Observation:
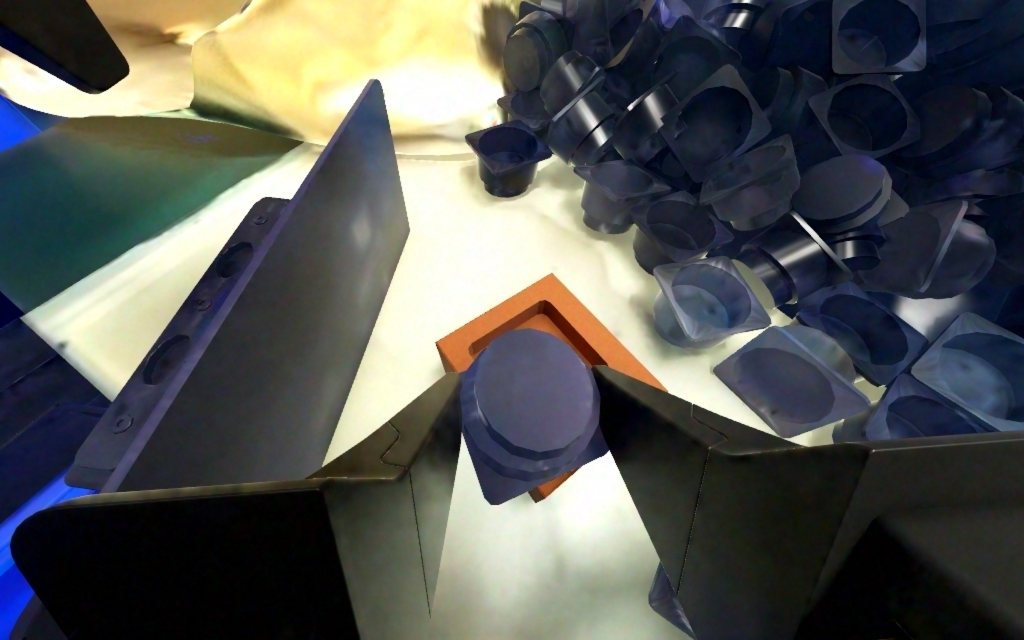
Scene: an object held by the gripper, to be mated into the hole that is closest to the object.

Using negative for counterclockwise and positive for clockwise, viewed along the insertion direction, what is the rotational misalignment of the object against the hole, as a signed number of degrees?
+14°
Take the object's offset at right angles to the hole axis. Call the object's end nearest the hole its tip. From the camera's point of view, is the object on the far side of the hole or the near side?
The near side
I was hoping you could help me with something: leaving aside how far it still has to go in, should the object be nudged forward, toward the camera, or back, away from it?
back
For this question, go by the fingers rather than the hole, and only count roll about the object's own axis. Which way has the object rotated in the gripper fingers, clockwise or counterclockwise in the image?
Counterclockwise
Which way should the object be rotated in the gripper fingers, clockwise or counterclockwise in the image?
Clockwise
